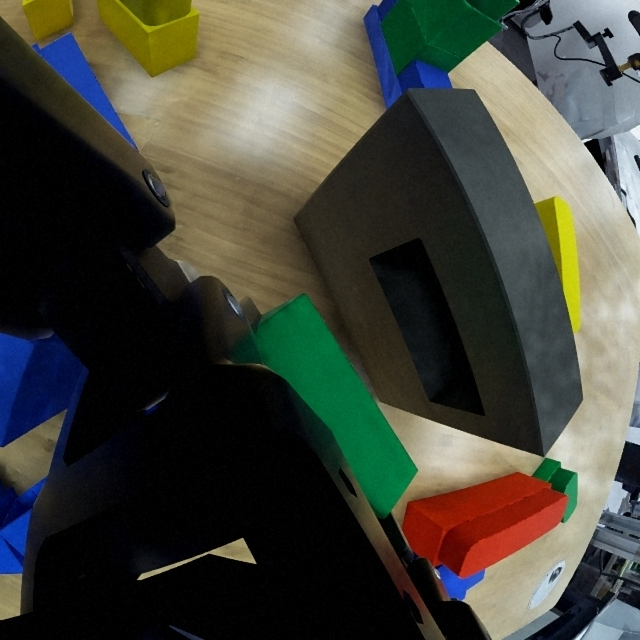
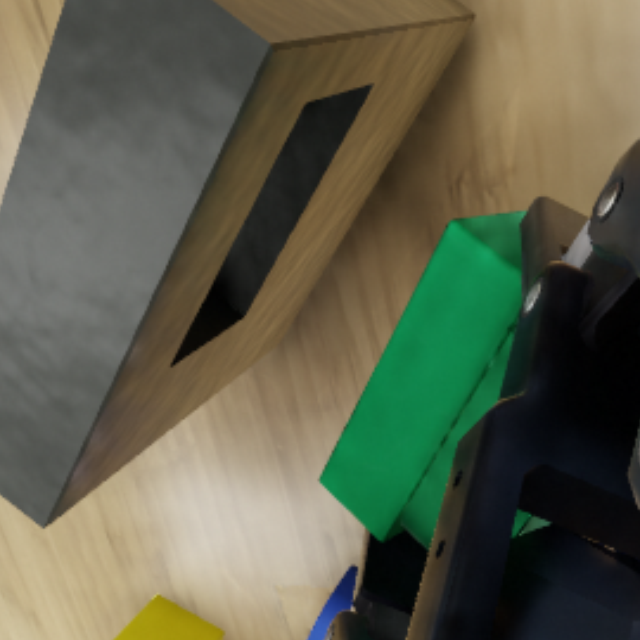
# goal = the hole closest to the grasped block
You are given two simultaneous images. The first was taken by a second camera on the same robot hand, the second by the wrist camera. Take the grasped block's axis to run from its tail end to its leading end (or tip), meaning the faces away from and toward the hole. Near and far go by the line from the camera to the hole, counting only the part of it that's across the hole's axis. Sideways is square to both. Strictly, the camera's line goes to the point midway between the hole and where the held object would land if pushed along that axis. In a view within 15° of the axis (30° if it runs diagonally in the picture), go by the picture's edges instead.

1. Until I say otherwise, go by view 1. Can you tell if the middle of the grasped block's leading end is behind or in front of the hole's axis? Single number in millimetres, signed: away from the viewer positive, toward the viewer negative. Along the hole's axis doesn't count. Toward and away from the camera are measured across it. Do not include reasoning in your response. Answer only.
-0.6
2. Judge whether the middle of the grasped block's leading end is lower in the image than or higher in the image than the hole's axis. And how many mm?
0.3 mm lower
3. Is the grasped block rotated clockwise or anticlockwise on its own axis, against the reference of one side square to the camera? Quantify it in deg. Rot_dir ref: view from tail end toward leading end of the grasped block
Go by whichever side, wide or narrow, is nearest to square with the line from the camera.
26° clockwise
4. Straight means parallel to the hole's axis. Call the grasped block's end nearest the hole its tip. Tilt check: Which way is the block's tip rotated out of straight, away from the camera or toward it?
The tip is rotated 15° away from the camera.
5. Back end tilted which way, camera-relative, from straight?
Toward the camera.
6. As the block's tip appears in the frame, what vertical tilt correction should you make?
Tip tilted down
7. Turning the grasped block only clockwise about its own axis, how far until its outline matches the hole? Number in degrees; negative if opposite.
1
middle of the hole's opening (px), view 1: (427, 334)
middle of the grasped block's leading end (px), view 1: (335, 396)
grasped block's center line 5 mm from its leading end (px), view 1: (324, 407)
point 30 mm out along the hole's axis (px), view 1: (359, 379)
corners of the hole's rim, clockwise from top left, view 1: (368, 258), (419, 237), (485, 416), (429, 401)
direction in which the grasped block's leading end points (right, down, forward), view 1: [0.63, -0.52, 0.58]
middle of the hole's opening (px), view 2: (269, 229)
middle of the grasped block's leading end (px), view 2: (423, 349)
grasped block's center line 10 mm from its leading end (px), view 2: (460, 380)
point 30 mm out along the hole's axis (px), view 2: (387, 319)
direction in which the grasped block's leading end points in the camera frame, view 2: [-0.69, -0.62, 0.36]
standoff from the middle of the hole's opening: 39.5 mm
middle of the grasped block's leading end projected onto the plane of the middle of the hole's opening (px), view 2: (267, 229)
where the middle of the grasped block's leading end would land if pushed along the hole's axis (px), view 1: (428, 334)
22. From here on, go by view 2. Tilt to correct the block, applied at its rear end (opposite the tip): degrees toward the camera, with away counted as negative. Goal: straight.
-19°
